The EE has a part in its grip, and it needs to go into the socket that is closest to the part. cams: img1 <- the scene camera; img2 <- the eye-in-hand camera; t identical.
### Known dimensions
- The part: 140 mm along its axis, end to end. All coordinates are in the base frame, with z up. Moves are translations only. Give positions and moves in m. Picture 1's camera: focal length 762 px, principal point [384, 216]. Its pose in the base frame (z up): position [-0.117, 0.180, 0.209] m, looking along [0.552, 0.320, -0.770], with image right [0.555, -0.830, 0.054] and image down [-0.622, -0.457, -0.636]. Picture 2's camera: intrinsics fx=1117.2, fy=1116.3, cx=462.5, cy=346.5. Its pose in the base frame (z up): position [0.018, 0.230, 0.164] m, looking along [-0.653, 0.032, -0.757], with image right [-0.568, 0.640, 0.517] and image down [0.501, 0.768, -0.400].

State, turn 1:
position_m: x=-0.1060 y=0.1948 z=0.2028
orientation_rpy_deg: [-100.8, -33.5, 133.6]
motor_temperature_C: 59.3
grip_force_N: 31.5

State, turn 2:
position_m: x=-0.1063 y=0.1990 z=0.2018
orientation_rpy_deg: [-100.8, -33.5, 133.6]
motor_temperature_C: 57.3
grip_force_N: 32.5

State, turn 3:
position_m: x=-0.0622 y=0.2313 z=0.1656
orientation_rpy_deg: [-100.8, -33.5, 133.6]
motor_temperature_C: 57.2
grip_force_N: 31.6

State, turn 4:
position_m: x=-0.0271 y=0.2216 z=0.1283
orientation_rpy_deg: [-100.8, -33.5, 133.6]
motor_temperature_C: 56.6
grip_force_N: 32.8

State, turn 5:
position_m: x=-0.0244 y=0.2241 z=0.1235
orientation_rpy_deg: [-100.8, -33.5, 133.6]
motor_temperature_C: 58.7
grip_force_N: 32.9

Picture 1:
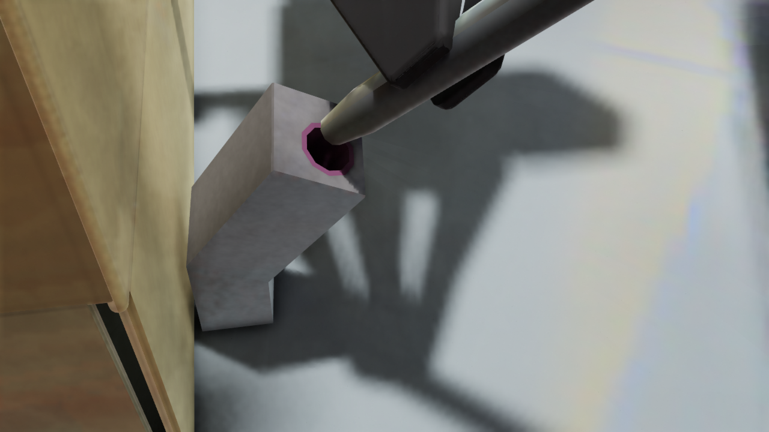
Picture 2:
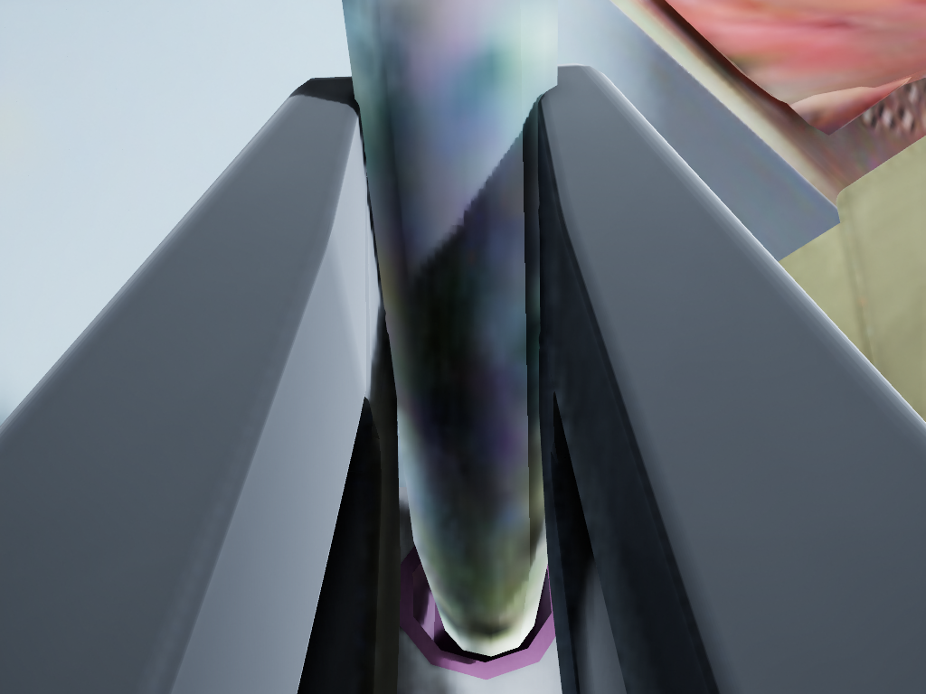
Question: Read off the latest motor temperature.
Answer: 58.7 C

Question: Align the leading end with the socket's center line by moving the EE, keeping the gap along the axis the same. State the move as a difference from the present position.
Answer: x=-0.0021 y=-0.0019 z=-0.0006
